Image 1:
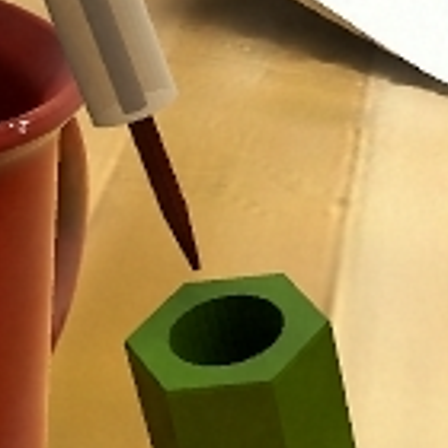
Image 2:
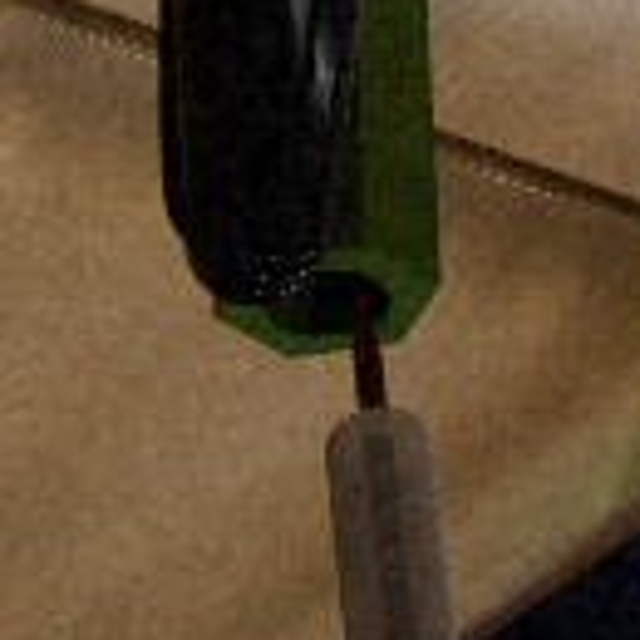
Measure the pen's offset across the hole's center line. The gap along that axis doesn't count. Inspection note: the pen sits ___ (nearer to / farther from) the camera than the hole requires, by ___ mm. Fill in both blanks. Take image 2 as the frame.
Nearer to, 5.6 mm

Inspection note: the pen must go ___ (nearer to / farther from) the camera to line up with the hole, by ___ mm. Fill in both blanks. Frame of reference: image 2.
Farther from, 5.6 mm

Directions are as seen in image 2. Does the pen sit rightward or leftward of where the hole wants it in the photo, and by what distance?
Rightward, 2.7 mm

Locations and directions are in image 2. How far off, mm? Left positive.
-2.7 mm

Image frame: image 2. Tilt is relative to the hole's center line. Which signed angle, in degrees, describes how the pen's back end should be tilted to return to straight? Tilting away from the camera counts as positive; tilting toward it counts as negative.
+16°

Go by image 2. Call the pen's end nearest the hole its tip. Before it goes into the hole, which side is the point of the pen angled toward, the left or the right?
It's angled toward the left.
